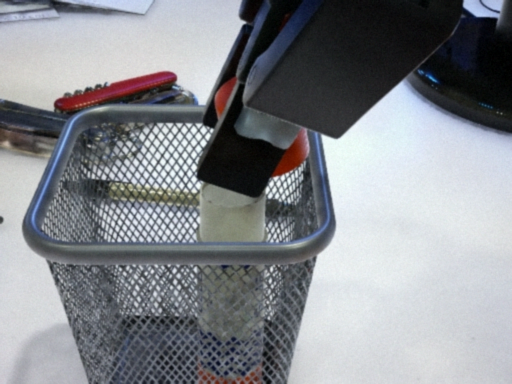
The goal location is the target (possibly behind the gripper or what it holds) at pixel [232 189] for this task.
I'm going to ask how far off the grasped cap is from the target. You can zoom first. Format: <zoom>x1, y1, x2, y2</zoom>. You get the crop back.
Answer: <zoom>150, 100, 380, 330</zoom>
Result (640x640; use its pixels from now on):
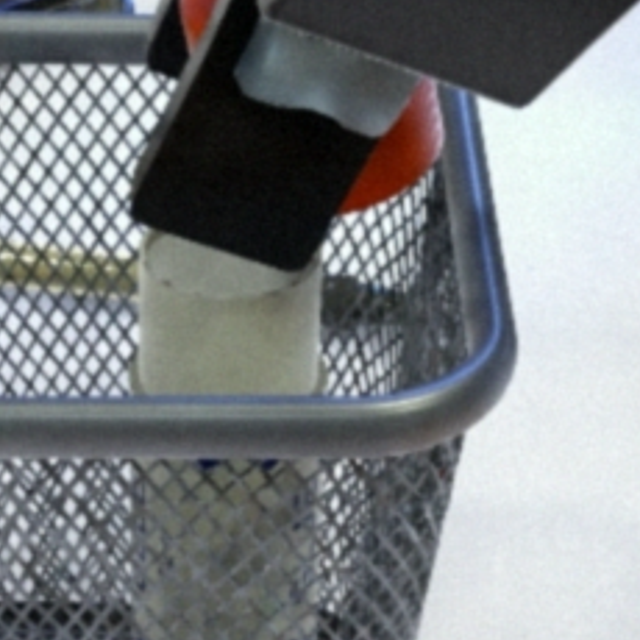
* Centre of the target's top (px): (230,248)
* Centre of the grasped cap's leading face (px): (329,149)
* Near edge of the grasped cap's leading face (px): (332,218)
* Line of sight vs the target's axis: 58°
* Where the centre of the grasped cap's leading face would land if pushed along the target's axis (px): (324,296)
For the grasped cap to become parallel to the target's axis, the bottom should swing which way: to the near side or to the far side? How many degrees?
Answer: Near side, 6°
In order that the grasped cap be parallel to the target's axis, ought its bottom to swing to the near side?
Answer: Yes
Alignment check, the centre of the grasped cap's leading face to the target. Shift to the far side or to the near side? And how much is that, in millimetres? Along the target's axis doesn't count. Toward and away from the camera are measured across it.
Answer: Far side, 10.6 mm
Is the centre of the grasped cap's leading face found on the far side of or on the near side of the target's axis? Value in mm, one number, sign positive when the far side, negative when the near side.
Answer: -10.6
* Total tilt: 13°
